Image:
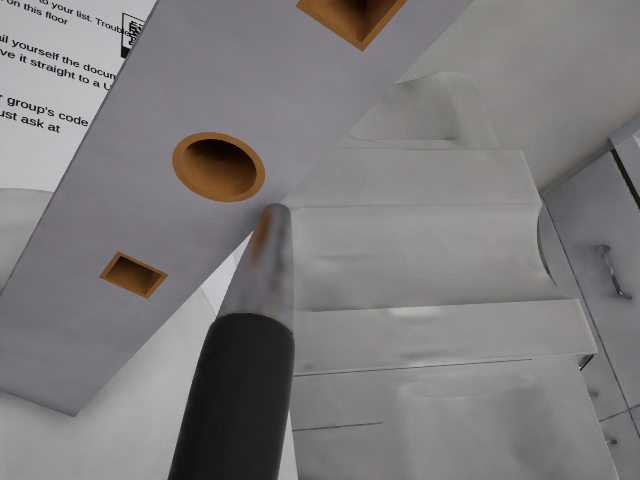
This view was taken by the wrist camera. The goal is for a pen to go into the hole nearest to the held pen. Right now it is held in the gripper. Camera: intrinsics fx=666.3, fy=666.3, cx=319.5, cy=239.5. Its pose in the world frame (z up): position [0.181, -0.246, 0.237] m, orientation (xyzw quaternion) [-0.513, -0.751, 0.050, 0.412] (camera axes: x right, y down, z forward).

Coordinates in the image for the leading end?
(277, 211)

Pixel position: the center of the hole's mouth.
(218, 169)

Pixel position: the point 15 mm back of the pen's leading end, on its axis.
(257, 310)

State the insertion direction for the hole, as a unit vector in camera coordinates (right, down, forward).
[0.11, -0.74, 0.66]

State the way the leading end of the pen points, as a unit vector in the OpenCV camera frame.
[0.12, -0.79, 0.60]

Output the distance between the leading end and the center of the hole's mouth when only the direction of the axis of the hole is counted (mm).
1.4

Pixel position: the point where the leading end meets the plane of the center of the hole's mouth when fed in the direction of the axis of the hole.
(279, 203)

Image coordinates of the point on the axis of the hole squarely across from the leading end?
(216, 176)

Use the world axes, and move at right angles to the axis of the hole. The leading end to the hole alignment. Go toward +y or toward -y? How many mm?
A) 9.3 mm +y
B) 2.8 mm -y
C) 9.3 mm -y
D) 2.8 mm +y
C

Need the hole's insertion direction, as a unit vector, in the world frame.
[-1.00, -0.03, 0.00]

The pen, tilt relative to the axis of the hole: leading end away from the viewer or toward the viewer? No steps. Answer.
toward

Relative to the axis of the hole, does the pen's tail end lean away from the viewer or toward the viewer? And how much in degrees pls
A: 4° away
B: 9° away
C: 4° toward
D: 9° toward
A

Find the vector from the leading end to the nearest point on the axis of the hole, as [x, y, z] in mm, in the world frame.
[0.3, -9.3, 0.2]

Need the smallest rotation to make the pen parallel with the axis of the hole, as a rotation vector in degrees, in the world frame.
[0, -4, -2]

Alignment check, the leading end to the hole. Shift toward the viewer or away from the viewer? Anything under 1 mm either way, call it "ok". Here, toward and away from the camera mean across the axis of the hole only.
toward

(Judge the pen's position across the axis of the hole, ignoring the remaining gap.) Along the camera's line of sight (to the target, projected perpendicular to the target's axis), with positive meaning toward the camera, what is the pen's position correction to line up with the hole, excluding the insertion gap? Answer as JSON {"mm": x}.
{"mm": 3.3}

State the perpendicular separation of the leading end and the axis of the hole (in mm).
9.3
